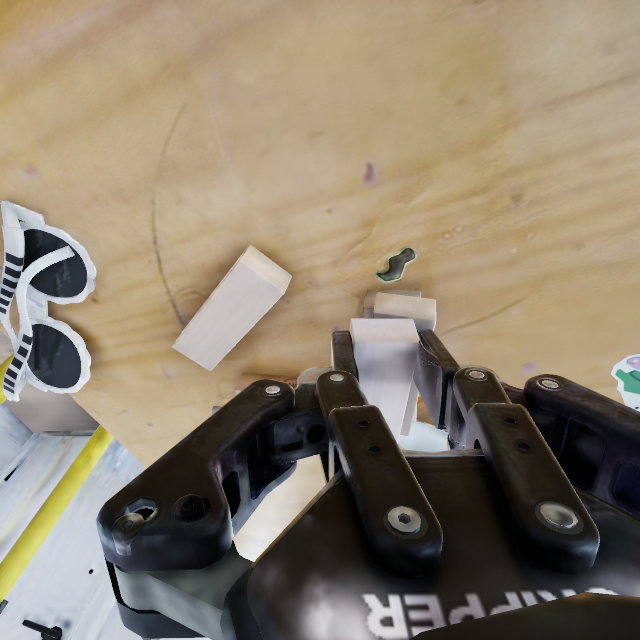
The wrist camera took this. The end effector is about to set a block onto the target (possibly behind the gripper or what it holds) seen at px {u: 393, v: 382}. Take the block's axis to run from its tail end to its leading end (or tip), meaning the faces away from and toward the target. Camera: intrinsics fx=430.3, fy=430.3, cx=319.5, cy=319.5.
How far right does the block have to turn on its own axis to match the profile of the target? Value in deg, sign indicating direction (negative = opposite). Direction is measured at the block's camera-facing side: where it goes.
-0.9
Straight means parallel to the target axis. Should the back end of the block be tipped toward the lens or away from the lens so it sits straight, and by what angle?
Away from the lens, 1.7°
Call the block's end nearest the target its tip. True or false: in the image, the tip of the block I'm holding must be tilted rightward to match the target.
True
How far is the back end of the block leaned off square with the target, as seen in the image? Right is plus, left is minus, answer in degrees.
13.1°
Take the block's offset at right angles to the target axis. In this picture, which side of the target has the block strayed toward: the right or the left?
It has strayed toward the left.
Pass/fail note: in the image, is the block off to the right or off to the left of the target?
Off to the left
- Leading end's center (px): [372, 385]
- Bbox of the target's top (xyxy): [359, 311, 437, 437]
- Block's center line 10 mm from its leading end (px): [374, 403]
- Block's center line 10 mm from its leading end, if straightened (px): [369, 403]
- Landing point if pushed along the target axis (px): [373, 378]
